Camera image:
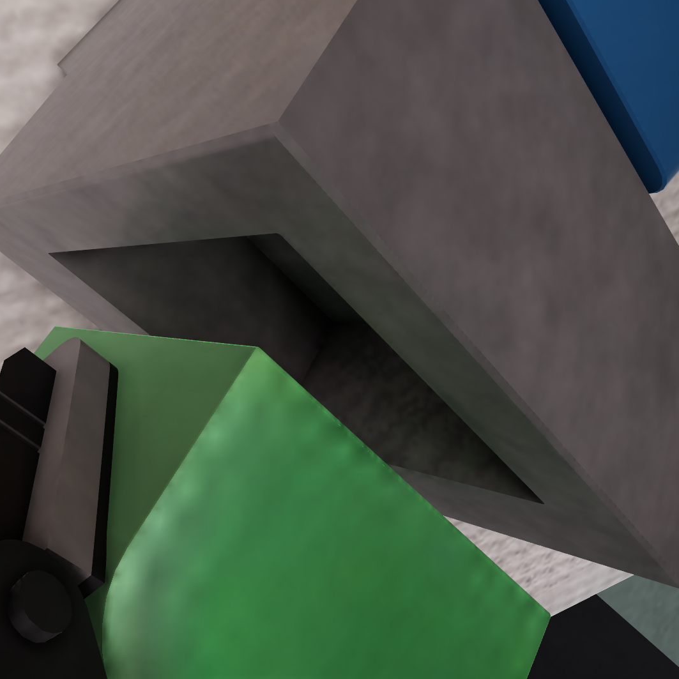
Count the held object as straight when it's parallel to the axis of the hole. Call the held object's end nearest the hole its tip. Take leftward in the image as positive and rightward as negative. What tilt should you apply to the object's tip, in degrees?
3°

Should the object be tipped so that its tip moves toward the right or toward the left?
Its tip should move toward the left.

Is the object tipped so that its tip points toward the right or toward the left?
Its tip points toward the right.

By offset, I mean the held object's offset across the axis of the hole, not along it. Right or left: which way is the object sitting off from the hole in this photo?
right

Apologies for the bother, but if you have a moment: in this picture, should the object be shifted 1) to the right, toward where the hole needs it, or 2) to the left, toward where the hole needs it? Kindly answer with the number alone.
2

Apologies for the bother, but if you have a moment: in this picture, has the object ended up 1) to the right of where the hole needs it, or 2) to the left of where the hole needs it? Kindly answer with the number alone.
1
